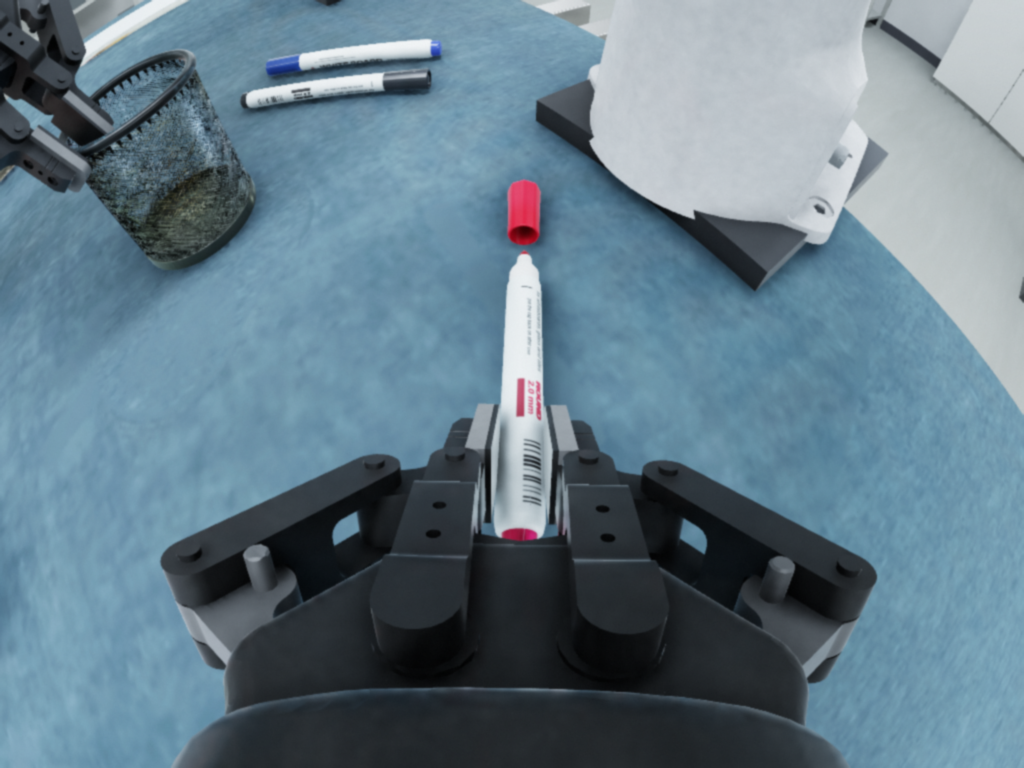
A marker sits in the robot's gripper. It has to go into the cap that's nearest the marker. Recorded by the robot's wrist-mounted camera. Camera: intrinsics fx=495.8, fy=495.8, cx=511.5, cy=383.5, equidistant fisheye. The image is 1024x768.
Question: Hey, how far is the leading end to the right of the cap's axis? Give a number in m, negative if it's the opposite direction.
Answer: 0.0006
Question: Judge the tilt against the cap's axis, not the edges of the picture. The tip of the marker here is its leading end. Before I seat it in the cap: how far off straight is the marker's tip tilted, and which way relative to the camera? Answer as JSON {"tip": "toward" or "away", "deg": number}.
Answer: {"tip": "away", "deg": 14}
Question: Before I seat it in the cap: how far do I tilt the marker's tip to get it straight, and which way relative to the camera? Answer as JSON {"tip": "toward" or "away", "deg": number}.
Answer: {"tip": "toward", "deg": 14}
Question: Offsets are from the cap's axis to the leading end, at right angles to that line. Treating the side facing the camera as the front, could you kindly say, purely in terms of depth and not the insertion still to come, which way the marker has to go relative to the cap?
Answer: Toward the back
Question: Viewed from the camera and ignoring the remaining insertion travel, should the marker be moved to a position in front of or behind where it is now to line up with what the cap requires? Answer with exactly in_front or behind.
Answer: behind
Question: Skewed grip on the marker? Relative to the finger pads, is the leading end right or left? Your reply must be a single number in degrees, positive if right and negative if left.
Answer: 0
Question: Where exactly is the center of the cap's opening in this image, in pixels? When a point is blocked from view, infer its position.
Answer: (523, 235)
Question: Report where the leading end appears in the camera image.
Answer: (524, 251)
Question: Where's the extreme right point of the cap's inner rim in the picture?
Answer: (537, 235)
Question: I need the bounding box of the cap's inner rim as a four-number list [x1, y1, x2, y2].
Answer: [509, 226, 537, 244]
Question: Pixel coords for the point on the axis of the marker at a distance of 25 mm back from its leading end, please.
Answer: (524, 285)
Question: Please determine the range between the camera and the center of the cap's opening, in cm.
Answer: 24.4 cm
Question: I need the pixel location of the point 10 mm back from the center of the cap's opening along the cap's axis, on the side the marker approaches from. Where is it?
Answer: (523, 250)
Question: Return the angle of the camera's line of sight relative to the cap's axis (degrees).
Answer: 48
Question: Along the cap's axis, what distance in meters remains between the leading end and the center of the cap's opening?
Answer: 0.0130 m
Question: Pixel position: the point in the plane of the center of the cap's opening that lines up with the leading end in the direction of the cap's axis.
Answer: (524, 231)
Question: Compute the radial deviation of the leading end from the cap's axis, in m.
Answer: 0.0030
